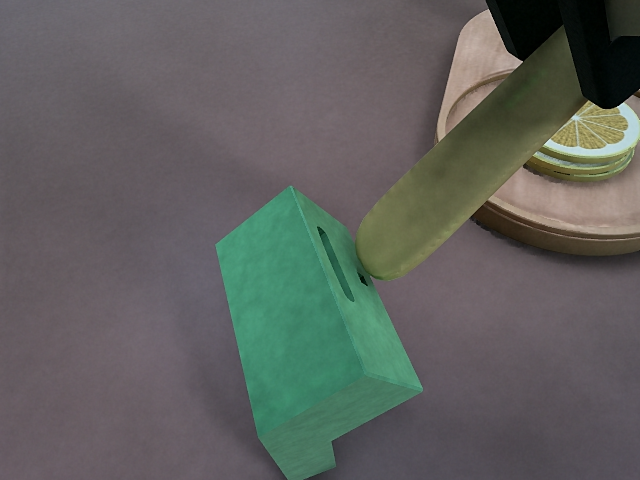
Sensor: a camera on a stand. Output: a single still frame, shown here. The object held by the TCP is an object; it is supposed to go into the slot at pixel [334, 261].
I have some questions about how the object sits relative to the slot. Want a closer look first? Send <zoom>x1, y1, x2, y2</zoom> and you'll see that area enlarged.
<zoom>250, 0, 640, 390</zoom>
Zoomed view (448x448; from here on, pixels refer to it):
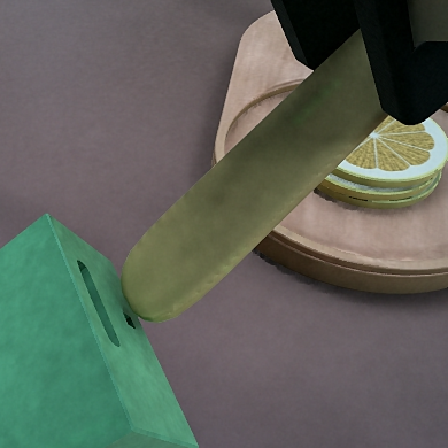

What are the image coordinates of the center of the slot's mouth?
(96, 300)

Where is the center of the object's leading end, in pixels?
(128, 304)

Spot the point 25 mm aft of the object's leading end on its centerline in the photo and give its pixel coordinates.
(199, 236)

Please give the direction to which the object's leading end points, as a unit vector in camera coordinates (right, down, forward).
[-0.63, 0.67, 0.39]

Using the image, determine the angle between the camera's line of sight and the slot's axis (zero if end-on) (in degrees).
72

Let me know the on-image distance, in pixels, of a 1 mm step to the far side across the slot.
1.3

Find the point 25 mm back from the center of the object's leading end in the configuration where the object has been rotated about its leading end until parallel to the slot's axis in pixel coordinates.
(211, 247)

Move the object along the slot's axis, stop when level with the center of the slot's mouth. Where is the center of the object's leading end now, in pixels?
(121, 308)

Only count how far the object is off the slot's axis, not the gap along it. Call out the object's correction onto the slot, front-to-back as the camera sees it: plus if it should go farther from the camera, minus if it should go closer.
-13.7 mm

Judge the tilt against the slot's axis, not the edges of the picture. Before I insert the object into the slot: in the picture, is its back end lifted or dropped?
Lifted

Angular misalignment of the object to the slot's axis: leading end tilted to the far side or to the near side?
far side

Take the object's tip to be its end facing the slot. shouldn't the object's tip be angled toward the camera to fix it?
yes
